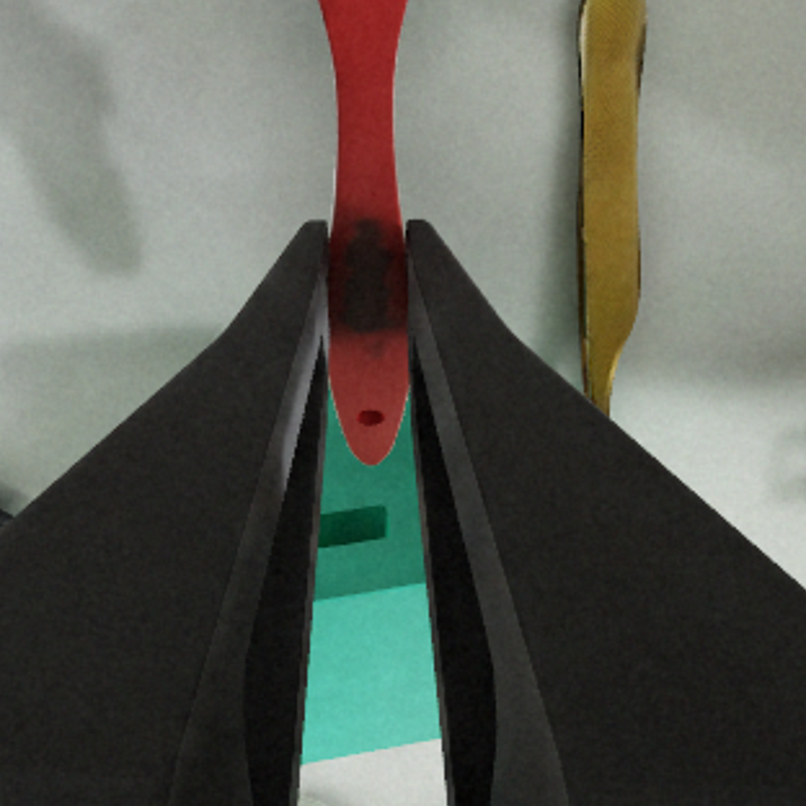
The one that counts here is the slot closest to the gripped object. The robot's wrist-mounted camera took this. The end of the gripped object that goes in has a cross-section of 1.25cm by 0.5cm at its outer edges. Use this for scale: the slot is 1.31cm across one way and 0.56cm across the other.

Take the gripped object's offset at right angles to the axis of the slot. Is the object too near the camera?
No
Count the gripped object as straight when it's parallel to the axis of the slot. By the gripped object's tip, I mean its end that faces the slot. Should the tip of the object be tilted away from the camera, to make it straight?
No
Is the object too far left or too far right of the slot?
right
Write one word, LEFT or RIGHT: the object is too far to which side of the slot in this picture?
RIGHT
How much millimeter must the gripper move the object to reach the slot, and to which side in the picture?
4 mm to the left
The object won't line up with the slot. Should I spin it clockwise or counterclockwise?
Spin it 8° counterclockwise.
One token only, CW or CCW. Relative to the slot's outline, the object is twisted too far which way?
CW
